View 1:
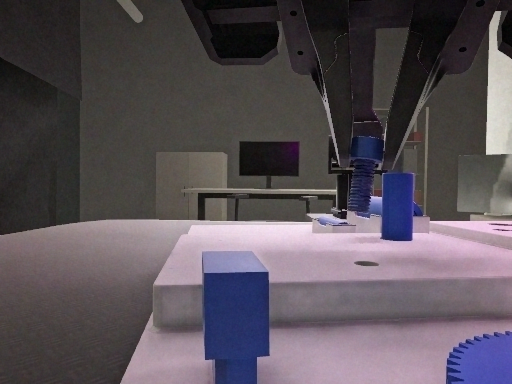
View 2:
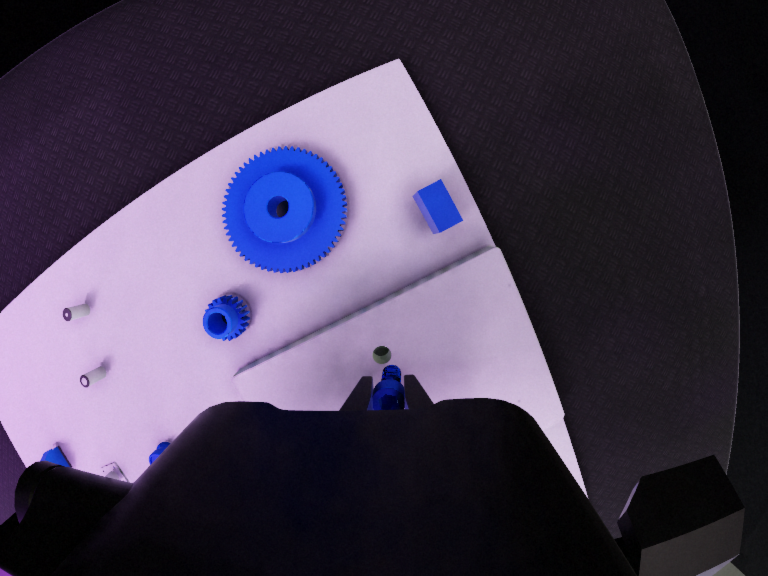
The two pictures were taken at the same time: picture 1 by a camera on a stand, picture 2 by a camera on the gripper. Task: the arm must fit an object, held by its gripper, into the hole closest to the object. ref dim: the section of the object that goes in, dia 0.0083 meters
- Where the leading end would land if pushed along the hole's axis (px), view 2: [389, 360]
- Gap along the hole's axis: 19.0 mm
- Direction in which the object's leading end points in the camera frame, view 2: [0.07, -0.21, 0.97]
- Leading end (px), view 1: [358, 212]
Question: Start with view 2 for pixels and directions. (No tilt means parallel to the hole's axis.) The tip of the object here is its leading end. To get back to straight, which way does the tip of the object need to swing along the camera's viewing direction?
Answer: Away from the camera
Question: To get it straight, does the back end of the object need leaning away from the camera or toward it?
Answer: Toward the camera
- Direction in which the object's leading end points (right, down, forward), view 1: [-0.16, 0.99, -0.04]
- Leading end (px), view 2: [391, 372]
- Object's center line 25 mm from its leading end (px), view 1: [367, 148]
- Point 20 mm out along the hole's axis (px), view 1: [367, 210]
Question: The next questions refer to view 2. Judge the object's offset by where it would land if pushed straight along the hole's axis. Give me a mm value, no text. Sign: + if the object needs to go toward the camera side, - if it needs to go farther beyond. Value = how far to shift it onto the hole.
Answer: 3.5
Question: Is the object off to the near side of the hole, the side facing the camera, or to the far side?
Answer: far
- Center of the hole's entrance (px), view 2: [381, 355]
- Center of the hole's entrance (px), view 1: [366, 263]
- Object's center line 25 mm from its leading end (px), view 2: [388, 399]
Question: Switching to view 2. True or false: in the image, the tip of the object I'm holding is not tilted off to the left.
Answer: True
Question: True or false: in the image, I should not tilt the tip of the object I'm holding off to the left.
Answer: False
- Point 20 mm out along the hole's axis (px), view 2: [383, 367]
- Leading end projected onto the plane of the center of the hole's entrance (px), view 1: [357, 261]
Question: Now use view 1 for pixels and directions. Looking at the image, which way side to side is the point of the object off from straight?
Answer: Left
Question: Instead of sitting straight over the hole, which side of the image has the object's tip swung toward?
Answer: Left
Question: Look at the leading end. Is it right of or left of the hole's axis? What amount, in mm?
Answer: Left, 3.4 mm
